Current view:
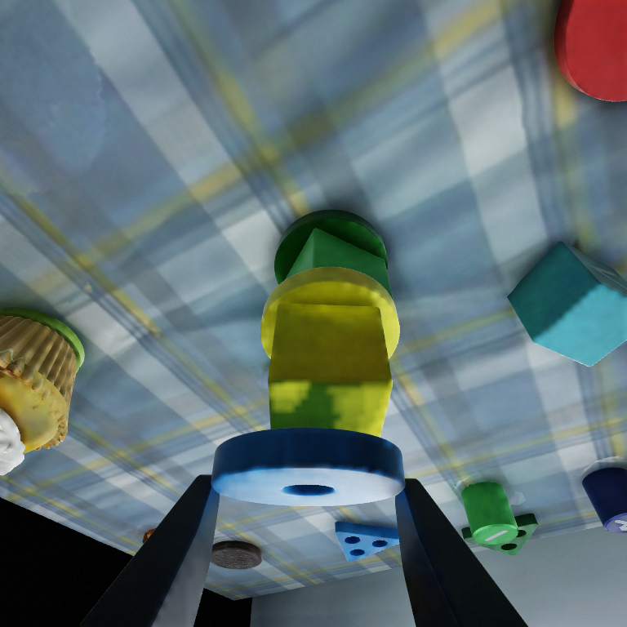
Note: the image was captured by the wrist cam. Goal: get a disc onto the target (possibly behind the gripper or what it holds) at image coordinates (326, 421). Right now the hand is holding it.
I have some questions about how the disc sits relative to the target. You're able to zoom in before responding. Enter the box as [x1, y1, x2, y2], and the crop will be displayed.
[200, 270, 490, 560]
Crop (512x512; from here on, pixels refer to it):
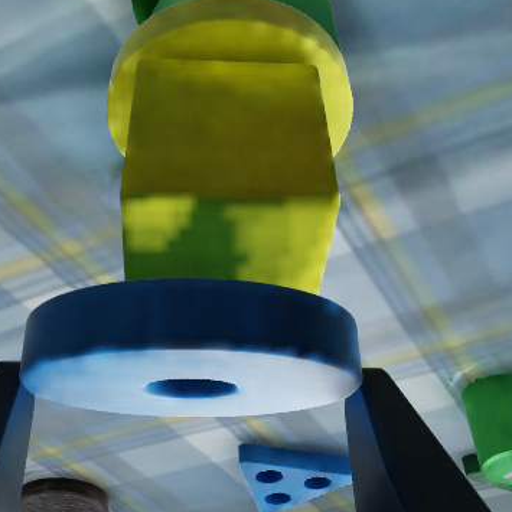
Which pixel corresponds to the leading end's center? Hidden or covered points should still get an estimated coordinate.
(191,328)
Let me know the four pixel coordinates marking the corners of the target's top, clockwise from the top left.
(118,193), (344,202), (312,327), (122,320)
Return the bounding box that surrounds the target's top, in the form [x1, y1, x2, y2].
[118, 193, 344, 327]
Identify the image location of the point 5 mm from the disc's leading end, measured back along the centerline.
(191,367)
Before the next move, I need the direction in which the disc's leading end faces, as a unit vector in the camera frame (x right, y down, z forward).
[0.01, -0.83, 0.55]
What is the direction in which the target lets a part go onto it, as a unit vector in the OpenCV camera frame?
[0.01, -0.63, 0.77]
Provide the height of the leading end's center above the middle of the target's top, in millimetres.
10 mm
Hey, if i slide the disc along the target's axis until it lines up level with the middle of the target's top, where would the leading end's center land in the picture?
(193,266)
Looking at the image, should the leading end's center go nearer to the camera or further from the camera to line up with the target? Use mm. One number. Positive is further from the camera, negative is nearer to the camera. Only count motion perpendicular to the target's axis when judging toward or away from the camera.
0
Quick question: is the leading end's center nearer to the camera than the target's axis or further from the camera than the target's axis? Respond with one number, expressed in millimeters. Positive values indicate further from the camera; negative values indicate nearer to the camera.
0
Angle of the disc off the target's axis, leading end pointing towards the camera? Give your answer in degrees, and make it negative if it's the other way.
+17.1
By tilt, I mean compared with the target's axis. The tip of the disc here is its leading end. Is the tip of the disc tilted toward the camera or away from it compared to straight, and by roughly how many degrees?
Toward the camera, 17.1°
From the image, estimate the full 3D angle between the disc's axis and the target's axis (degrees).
17.1°
